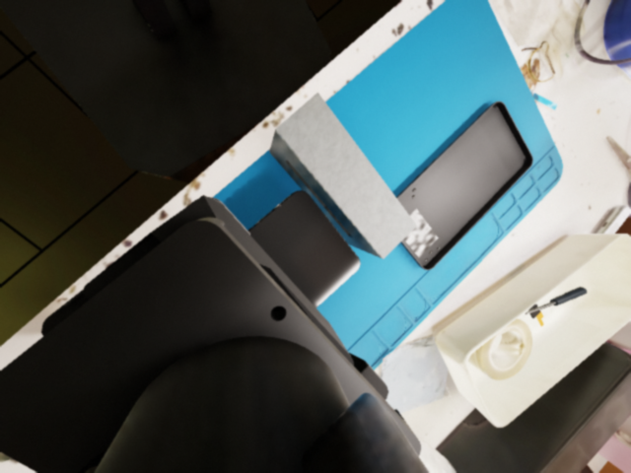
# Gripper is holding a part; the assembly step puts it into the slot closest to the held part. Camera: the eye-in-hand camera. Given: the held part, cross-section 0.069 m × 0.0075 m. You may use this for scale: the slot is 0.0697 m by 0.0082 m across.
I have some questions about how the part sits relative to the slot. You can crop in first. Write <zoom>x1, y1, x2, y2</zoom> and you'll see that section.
<zoom>210, 130, 430, 350</zoom>
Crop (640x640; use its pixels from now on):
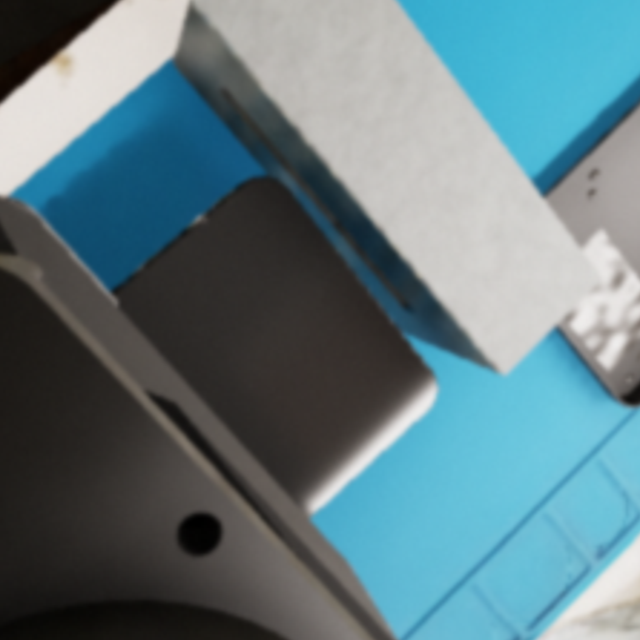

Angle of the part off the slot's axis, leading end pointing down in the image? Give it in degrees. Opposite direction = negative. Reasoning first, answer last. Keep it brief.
Leading end at (359, 281)
30 mm back along its center line: (261, 367)
If it were straight, that would be at (264, 371)
The difference has a component of 5.2 px up in the image
At about 4.39 px/mm, that's 5.2 / 4.39 = 1.2 mm
Its back end leans asin(1.2 / 30) = 2° that way, so its leading end points down in the image
Final answer: 2

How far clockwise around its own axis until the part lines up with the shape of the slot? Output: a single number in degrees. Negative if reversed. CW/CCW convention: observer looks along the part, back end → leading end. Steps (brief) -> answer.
Across its leading end, its midline runs from (273, 173) to (437, 380)
Matched to the slot, that would run from (273, 173) to (437, 380)
So it's rolled about 0°
Final answer: 0

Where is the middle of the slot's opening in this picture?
(321, 206)

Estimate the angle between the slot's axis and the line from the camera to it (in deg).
78°

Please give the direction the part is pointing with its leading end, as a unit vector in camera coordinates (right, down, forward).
[0.75, -0.65, 0.09]

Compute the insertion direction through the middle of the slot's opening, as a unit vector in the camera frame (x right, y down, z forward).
[0.72, -0.68, 0.09]

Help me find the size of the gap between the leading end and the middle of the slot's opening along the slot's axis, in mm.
6.2 mm

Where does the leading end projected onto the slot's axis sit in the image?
(302, 224)
